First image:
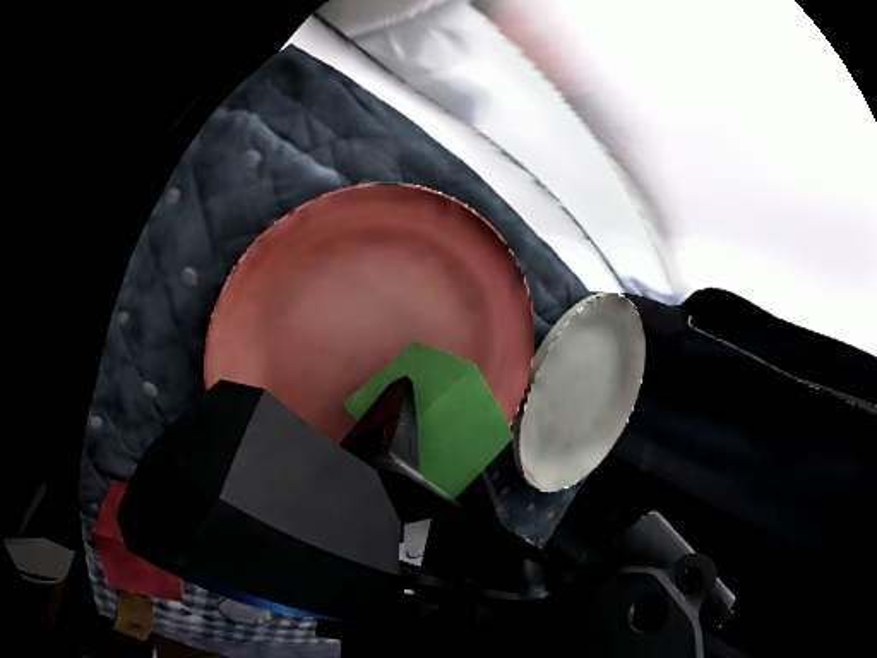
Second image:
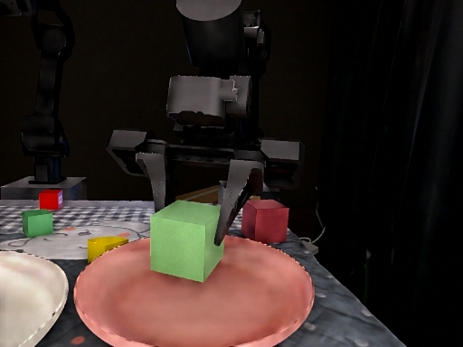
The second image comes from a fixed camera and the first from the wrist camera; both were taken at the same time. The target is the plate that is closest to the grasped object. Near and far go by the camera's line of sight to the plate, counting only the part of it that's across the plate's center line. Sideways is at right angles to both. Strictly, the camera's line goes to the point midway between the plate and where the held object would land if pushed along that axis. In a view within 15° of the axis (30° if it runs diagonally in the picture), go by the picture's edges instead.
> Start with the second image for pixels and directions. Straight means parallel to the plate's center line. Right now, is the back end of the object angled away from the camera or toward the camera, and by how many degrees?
Toward the camera, 3.9 degrees

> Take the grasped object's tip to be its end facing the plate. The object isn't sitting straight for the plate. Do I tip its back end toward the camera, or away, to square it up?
Away

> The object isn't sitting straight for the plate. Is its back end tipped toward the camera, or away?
Toward

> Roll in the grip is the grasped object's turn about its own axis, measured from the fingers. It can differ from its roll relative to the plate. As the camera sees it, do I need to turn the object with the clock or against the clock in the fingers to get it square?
against

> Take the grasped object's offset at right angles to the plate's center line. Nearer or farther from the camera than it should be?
farther

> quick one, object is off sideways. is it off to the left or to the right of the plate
to the left
